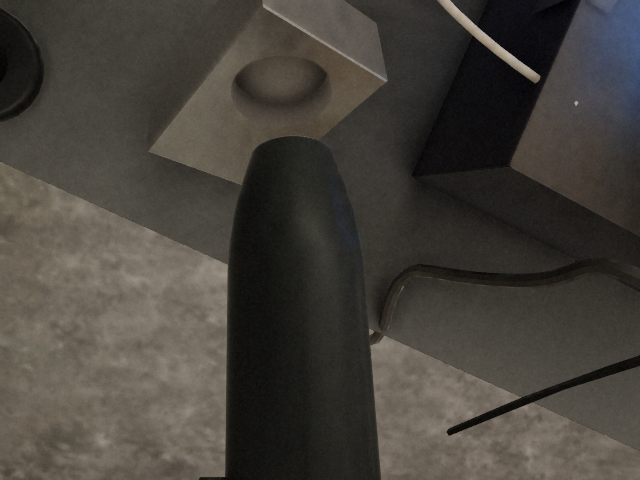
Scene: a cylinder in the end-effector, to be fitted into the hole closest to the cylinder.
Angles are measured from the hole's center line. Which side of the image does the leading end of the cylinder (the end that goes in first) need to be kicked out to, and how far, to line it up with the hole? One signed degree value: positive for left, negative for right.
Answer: 2°
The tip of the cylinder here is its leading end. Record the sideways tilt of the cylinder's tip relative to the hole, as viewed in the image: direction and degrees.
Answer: Right, 2°
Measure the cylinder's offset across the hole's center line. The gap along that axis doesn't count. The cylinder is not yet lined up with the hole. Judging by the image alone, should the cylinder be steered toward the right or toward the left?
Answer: Toward the left
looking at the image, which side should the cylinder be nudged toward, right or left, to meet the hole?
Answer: left
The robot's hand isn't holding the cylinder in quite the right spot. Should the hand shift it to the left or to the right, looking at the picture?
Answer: It should shift it to the left.
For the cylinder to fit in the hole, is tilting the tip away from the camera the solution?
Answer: Yes
